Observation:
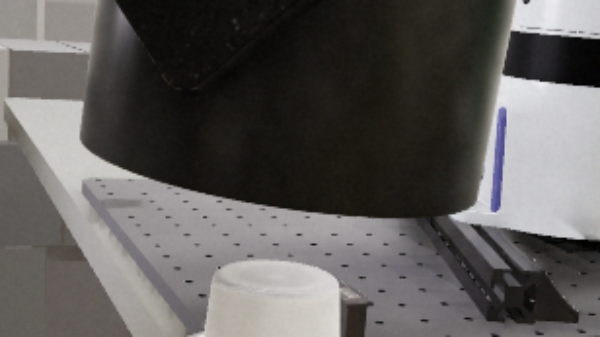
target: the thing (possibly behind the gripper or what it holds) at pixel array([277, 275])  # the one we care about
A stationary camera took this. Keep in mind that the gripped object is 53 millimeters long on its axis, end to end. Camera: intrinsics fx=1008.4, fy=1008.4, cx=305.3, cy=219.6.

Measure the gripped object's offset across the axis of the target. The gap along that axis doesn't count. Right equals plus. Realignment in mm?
0.6 mm

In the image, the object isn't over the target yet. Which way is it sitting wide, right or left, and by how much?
Left, 0.6 mm

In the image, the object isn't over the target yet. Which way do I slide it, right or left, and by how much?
Right, 0.6 mm

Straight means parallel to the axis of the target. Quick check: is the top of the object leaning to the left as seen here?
No.

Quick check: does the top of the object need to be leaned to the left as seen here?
Yes.

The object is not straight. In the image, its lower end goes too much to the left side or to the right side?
left

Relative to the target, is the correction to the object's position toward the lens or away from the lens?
Away from the lens
